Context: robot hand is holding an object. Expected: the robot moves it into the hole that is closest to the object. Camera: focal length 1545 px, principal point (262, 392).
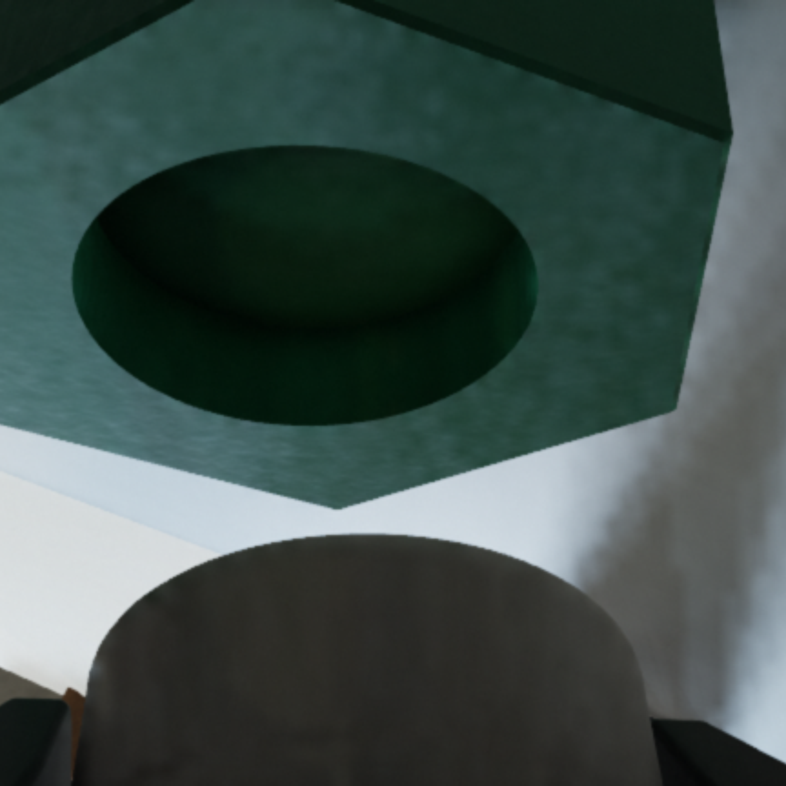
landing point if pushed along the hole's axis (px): (371, 258)
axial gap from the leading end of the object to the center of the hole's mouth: 36.7 mm

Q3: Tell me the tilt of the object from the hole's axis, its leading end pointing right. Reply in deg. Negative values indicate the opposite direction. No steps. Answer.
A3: -1
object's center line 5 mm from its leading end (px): (364, 743)

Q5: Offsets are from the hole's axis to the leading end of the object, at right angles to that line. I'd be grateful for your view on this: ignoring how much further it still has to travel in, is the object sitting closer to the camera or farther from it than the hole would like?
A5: closer

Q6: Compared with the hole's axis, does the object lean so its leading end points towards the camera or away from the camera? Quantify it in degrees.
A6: away, 9°
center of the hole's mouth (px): (304, 304)
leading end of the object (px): (363, 678)
